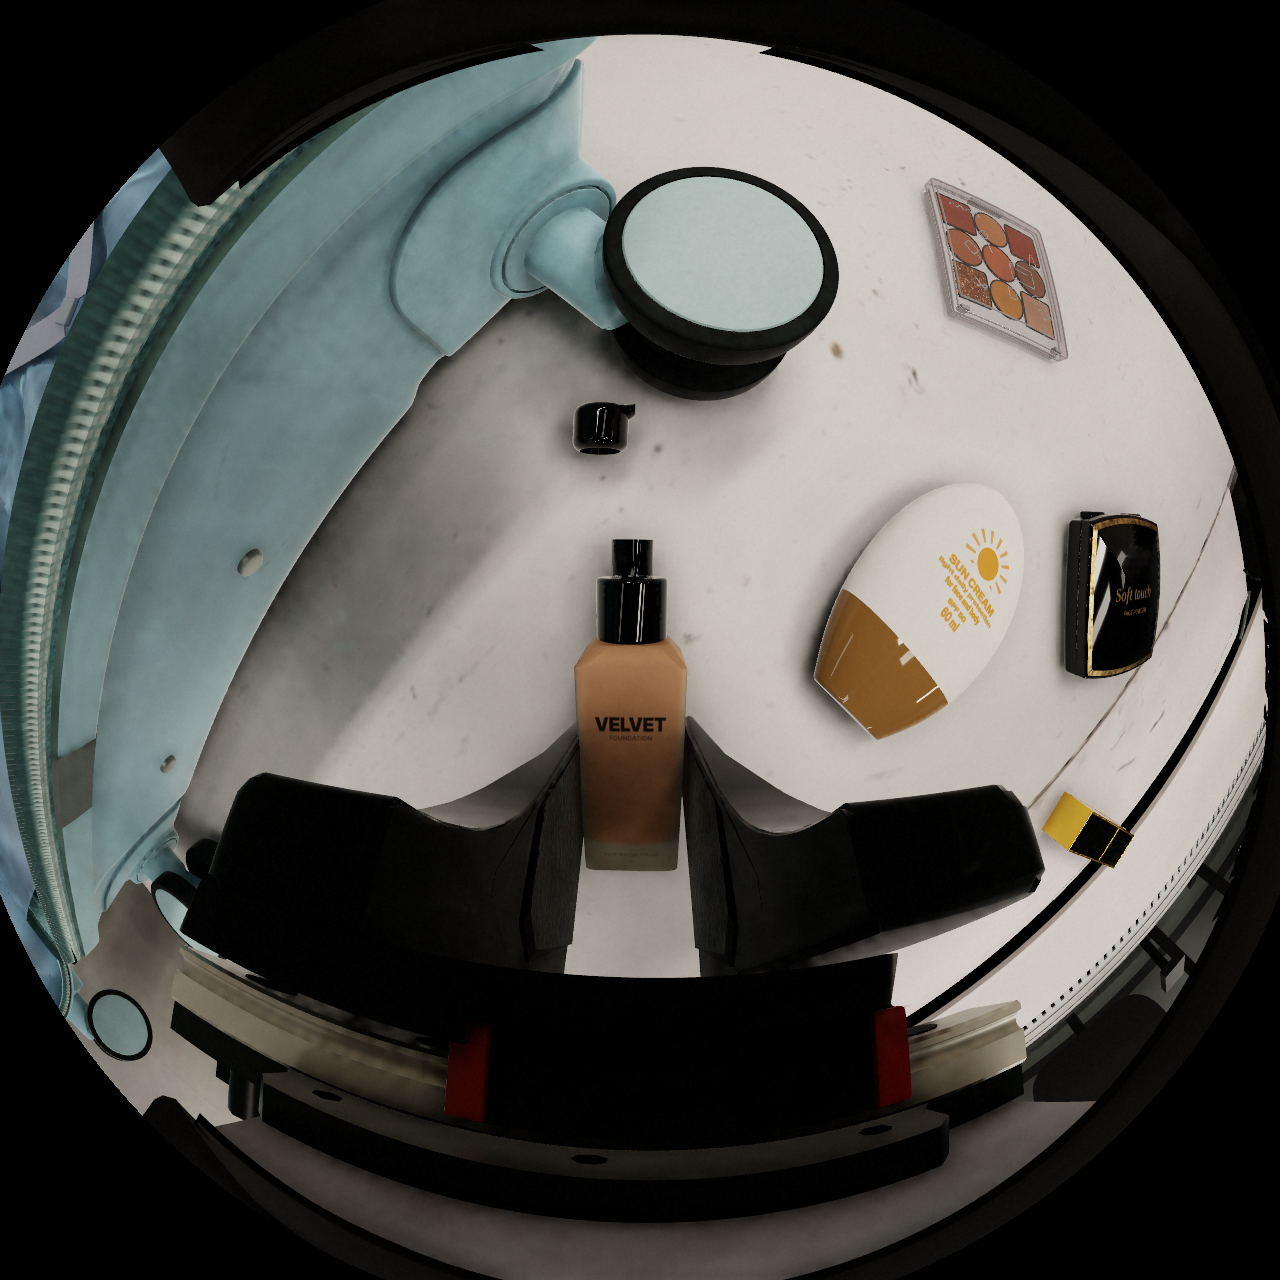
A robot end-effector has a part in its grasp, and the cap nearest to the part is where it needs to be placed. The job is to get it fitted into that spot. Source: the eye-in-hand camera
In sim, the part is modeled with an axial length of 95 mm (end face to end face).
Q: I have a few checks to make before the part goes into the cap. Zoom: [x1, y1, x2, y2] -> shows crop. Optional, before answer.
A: [460, 430, 750, 720]
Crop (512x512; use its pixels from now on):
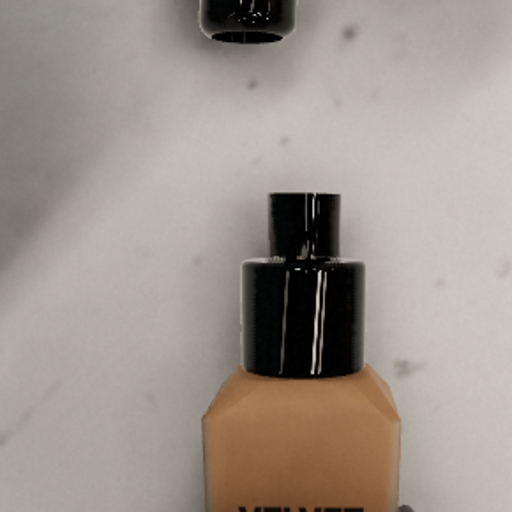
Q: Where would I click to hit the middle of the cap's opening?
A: (247, 37)
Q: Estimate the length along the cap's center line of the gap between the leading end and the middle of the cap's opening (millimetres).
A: 24.2 mm
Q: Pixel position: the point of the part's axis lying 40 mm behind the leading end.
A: (304, 450)
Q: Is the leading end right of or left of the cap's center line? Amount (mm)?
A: Right, 9.3 mm
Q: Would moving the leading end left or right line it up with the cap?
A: Left
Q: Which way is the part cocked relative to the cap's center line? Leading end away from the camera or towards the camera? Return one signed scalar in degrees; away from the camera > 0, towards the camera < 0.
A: 2
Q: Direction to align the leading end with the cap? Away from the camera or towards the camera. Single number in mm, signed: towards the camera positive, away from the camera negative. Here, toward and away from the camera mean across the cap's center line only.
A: -2.1
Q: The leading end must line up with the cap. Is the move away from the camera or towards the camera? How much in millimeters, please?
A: Away, 2.1 mm
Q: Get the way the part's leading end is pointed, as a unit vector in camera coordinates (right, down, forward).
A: [0.00, -0.98, -0.19]
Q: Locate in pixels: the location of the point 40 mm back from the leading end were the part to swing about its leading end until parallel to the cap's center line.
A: (298, 448)
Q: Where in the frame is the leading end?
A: (304, 193)
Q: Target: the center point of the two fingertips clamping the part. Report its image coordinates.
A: (304, 510)
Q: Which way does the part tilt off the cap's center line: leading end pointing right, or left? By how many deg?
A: Left, 1°
